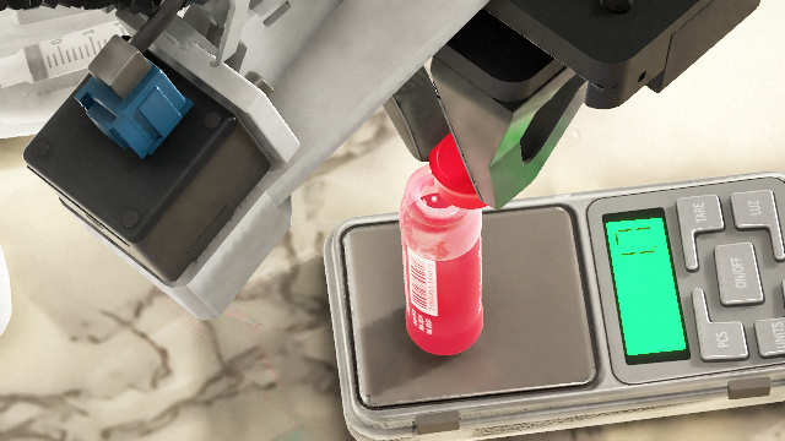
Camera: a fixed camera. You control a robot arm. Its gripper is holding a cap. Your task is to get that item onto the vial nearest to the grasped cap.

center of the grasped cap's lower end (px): (470, 179)
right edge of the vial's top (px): (474, 188)
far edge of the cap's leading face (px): (469, 148)
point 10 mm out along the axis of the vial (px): (438, 165)
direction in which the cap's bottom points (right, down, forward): [0.03, 0.52, 0.85]
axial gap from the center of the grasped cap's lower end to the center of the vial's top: 9.9 mm
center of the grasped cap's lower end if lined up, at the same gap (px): (438, 166)
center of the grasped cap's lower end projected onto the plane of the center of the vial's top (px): (471, 203)
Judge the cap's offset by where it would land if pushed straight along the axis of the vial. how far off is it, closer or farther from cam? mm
closer, 3.7 mm
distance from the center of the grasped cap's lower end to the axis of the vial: 8.0 mm
